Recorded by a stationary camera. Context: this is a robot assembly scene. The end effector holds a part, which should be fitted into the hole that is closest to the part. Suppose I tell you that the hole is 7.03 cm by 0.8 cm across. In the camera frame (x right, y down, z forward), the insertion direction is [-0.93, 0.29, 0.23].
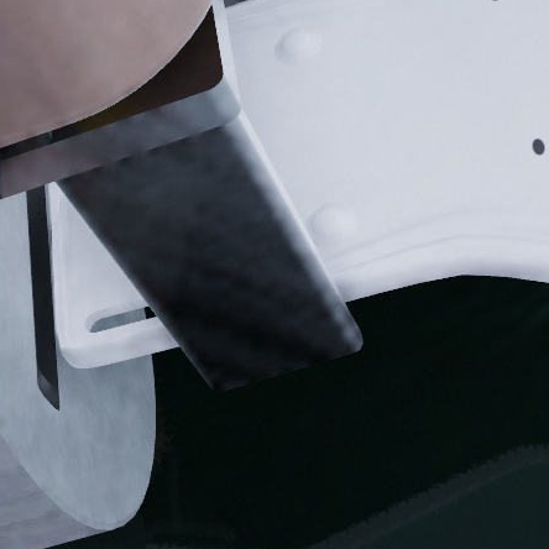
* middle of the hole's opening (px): [37, 217]
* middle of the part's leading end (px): [54, 216]
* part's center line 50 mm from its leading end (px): [315, 133]
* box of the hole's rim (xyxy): [19, 61, 57, 392]
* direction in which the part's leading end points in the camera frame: [-0.93, 0.28, 0.24]
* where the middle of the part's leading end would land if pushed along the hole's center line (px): [42, 220]
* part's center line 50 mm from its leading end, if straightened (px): [314, 131]
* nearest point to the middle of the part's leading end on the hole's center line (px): [49, 213]

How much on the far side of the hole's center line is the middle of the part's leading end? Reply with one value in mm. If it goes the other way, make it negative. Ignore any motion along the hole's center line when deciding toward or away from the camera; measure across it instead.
2.3

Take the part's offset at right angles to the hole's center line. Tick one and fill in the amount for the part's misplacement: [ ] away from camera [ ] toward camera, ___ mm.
Away from camera, 2.3 mm

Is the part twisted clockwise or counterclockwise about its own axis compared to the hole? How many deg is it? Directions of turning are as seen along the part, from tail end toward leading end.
clockwise, 1°
